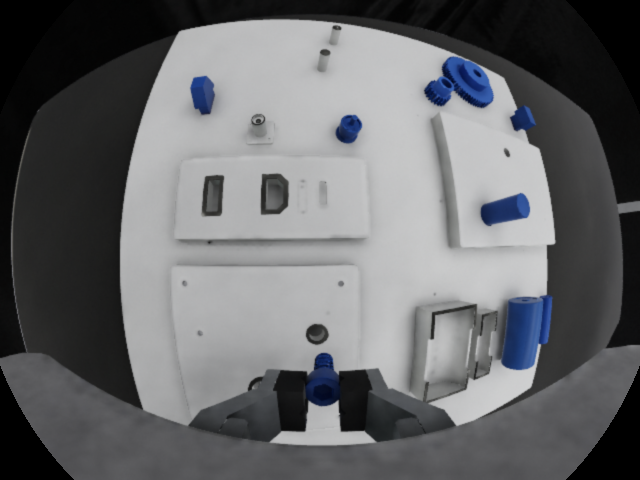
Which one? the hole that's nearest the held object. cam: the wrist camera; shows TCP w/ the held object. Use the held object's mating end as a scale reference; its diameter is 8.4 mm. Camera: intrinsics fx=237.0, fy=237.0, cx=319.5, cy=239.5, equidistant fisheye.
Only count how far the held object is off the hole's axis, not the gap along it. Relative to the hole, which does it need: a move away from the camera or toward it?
toward
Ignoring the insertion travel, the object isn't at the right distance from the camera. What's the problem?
It's too far from the camera.
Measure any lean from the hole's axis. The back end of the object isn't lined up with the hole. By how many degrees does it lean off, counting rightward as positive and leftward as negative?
-8.6°
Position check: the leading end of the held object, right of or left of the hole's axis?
Left
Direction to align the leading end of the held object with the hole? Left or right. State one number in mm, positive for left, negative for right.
-1.4
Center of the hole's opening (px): (317, 334)
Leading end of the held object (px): (323, 360)
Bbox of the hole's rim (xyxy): [309, 327, 324, 341]
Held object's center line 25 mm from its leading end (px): (323, 387)
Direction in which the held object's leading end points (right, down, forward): [0.03, 0.08, 1.00]
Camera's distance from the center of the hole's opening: 13.8 cm
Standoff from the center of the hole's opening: 28.2 mm
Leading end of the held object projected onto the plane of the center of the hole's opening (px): (316, 340)
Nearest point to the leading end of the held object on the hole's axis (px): (324, 352)
